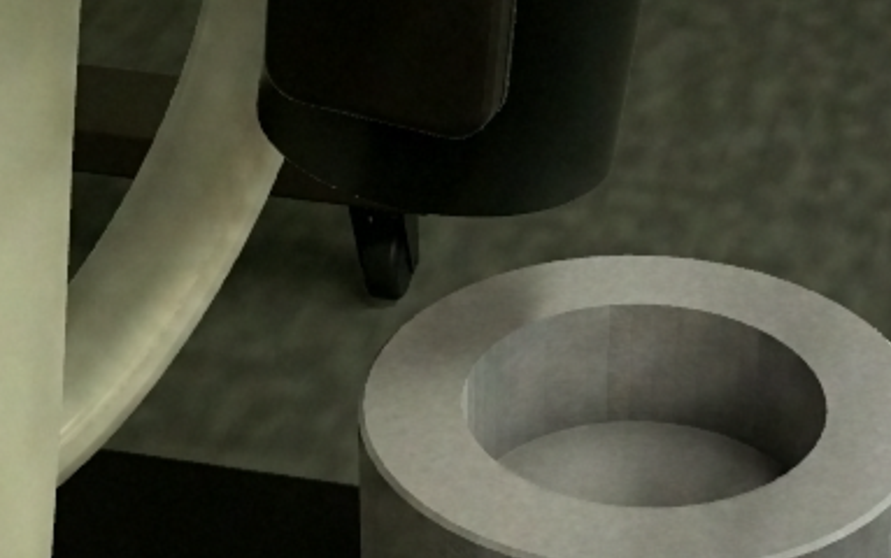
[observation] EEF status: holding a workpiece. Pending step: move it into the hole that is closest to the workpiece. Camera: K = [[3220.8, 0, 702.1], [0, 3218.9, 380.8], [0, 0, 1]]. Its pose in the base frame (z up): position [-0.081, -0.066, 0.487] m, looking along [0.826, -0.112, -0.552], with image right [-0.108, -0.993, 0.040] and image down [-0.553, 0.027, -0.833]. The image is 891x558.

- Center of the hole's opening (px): (644, 401)
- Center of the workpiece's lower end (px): (437, 128)
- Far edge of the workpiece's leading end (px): (442, 49)
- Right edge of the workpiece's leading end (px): (615, 153)
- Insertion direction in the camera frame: [-0.04, 0.83, 0.55]
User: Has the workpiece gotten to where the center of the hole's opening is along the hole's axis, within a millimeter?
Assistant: No
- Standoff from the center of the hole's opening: 24.9 mm
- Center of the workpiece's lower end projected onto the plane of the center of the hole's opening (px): (438, 338)
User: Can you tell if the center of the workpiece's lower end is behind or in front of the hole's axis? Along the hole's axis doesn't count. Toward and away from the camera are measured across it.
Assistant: Behind
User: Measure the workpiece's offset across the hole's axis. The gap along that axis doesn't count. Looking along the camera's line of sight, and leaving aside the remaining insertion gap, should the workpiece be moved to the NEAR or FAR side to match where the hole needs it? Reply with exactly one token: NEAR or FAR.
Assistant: NEAR
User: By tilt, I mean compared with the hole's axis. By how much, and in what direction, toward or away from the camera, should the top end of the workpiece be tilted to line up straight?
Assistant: 1.7° toward the camera
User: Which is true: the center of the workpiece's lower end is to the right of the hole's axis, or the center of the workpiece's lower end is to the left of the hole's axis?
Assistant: Left
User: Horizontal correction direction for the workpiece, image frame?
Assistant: right
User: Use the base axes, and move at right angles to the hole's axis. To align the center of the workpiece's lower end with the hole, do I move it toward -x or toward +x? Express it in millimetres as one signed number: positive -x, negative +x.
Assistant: +12.7
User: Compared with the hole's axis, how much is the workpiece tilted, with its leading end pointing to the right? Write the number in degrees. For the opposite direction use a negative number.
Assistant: -7.6
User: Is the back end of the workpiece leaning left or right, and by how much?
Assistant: Right, 7.6°
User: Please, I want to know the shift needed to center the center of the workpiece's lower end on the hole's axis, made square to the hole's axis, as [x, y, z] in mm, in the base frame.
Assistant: [-12.7, -20.4, 0.0]
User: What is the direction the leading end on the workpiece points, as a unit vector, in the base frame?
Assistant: [-0.02, 0.13, -0.99]
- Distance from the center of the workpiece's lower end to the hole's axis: 24.0 mm
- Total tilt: 7.8°
